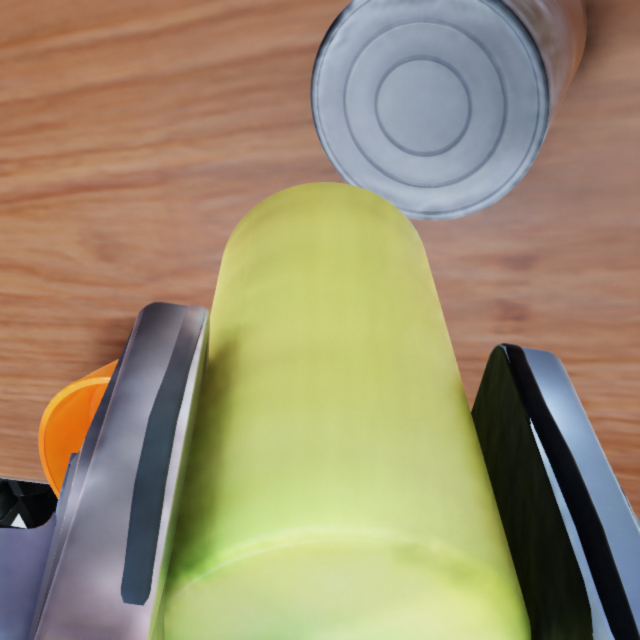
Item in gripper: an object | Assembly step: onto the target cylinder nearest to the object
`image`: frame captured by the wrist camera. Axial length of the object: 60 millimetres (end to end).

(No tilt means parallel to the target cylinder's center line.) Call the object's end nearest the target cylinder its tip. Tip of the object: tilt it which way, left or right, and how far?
23.0° to the right
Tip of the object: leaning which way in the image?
Left
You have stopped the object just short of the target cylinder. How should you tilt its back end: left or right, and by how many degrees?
Left, 23.0°
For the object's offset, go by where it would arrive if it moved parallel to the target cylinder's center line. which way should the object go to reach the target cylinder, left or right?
right
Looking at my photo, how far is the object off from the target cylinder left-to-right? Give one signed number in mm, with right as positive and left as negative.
-2 mm
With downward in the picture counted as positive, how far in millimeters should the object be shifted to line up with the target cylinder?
-13 mm
